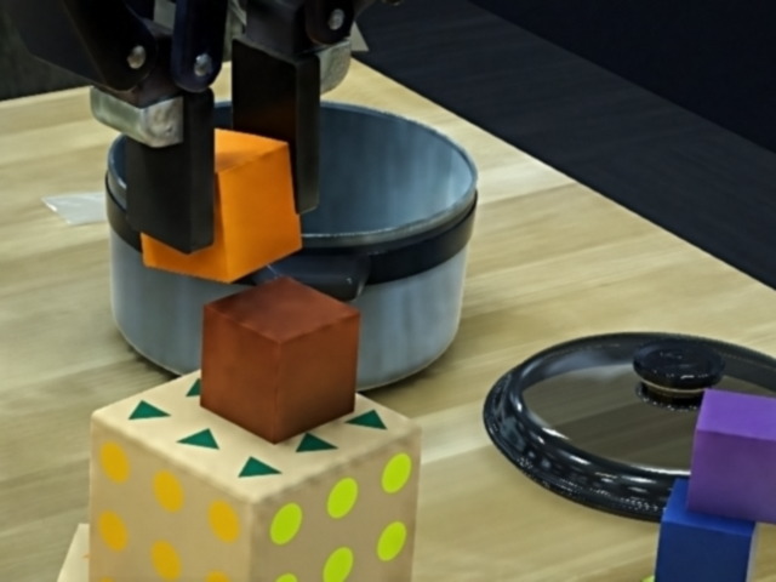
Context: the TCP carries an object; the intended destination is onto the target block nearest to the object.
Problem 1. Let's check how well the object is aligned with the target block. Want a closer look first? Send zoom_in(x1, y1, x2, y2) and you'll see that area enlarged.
zoom_in(30, 70, 460, 500)
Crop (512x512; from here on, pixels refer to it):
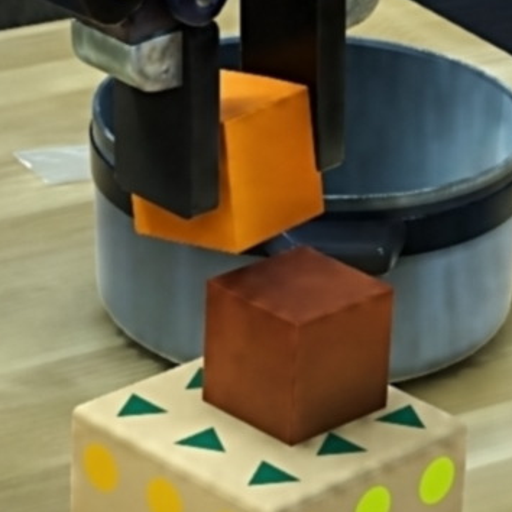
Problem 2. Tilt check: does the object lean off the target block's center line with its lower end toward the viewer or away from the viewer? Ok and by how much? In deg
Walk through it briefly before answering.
Lower end at (230, 223)
20 mm back along its center line: (220, 121)
If it were straight, that would be at (234, 124)
The difference has a component of 3.2 px away from the viewer
At about 2.05 px/mm, that's 3.2 / 2.05 = 1.6 mm
Its top leans asin(1.6 / 20) = 5° that way, so its lower end points toward the viewer
Answer: toward, 5 degrees
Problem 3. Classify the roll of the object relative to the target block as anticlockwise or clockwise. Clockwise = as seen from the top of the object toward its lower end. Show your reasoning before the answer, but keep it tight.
Across its lower end, its midline runs from (180, 213) to (282, 233)
Matched to the target block, that would run from (185, 211) to (277, 235)
So it's rolled about 6° anticlockwise
Answer: anticlockwise
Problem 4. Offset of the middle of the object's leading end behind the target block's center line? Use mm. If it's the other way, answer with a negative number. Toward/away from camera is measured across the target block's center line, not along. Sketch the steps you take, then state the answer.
Lower end at (230, 223), target block at (300, 282)
Gap along the axis ≈ 8.3 mm
Pushed straight on, it lands at (228, 263)
Its miss has a component of 15.9 px away from the viewer
Scale that way ≈ 2.24 px/mm
Offset = 15.9 / 2.24 = 7.1 mm
Answer: 7.1
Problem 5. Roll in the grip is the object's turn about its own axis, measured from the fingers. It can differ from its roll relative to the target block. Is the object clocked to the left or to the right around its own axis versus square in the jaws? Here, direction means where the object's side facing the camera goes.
right
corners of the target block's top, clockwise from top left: (204, 279), (303, 243), (396, 286), (297, 324)
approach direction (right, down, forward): [-0.06, 0.91, 0.41]
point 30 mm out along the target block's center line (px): (307, 133)
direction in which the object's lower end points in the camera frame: [0.07, 0.94, 0.34]
